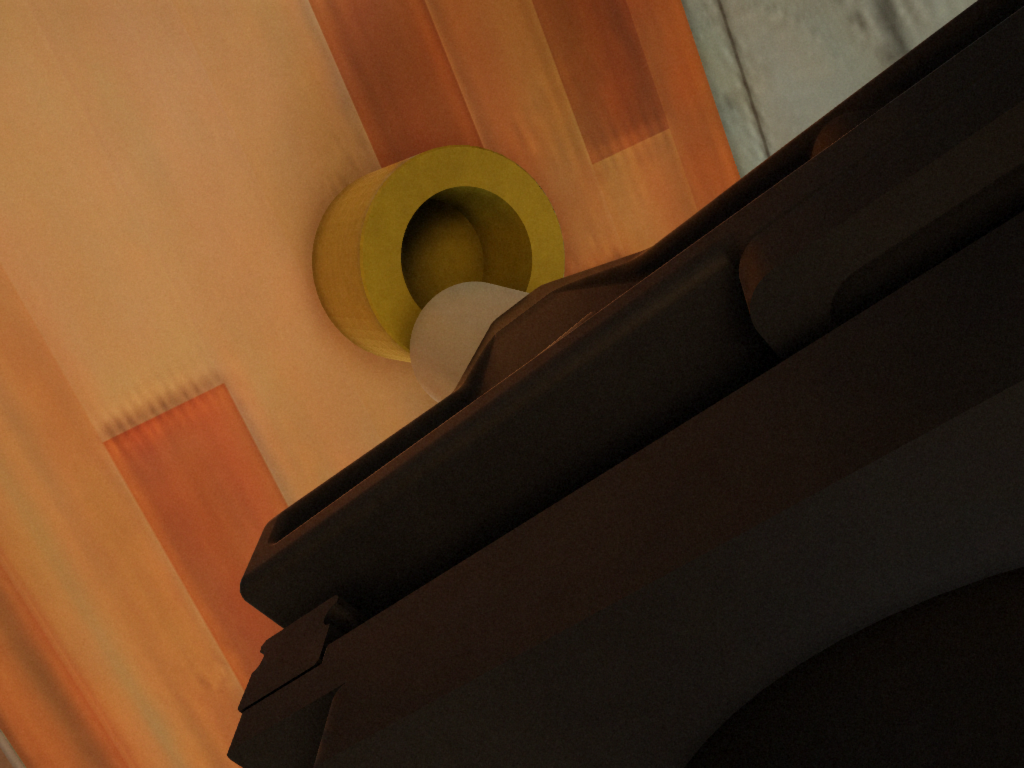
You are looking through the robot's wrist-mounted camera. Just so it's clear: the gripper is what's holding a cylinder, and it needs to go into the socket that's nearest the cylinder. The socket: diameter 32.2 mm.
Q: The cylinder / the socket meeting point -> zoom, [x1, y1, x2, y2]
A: [140, 70, 710, 640]
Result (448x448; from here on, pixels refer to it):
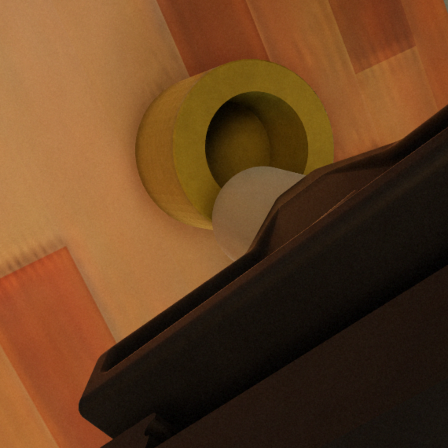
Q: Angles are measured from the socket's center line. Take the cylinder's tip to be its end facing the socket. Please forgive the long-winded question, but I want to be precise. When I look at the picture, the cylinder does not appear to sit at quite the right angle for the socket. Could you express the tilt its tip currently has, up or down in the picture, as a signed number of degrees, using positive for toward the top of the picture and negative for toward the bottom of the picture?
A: +5.4°
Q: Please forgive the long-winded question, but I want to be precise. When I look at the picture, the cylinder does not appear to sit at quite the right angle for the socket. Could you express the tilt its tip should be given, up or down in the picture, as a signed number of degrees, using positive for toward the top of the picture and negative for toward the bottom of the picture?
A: -5.4°
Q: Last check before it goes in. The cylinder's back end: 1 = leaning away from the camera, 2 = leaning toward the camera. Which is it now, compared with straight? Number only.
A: 2
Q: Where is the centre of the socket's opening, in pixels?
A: (258, 148)
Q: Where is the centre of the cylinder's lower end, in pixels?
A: (261, 217)
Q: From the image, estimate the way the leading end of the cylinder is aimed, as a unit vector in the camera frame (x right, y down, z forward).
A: [-0.34, -0.18, 0.92]
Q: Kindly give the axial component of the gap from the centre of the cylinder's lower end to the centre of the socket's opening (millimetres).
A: 4 mm
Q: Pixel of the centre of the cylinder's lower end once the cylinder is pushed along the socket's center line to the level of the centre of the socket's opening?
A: (255, 217)
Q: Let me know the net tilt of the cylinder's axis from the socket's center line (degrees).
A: 8.4°
